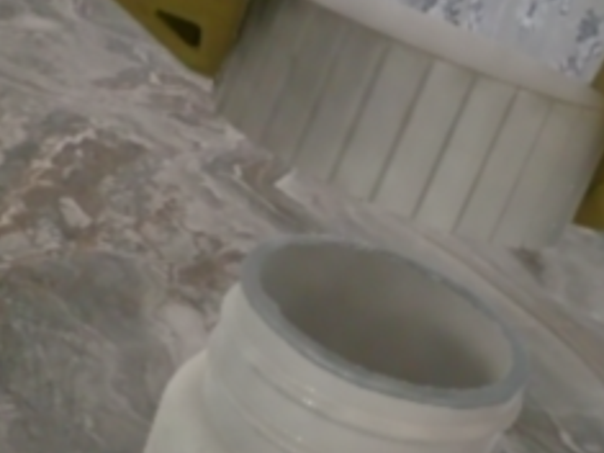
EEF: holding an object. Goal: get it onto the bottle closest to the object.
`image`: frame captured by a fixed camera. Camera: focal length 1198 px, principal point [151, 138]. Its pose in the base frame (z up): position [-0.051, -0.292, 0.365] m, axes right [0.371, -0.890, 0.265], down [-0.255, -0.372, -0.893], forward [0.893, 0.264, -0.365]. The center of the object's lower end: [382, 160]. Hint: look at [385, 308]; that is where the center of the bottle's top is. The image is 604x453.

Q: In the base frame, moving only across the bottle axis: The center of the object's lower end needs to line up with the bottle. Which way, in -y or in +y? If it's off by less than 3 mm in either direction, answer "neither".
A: -y

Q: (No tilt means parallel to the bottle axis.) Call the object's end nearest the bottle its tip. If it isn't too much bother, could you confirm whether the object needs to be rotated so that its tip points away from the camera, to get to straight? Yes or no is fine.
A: Yes

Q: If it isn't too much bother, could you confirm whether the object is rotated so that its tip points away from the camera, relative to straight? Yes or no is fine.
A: No

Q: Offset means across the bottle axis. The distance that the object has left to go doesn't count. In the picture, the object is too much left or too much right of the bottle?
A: Too much left

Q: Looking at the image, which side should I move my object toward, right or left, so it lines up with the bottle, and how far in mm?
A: Right, 6.3 mm

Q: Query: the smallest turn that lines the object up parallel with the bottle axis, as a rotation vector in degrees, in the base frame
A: [-2, -7, 0]

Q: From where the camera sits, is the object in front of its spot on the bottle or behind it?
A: in front

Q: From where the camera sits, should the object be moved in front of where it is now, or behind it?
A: behind

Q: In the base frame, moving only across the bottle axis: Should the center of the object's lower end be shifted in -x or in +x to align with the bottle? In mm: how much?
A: +x, 3.6 mm

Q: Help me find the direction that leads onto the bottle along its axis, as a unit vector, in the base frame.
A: [0.00, 0.00, -1.00]

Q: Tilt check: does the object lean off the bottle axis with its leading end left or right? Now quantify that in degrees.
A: Left, 3°
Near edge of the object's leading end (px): [362, 200]
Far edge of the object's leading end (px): [397, 130]
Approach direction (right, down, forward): [-0.26, 0.89, 0.36]
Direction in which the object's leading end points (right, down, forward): [-0.34, 0.90, 0.26]
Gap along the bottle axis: 18.3 mm
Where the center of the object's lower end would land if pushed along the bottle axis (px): [330, 298]
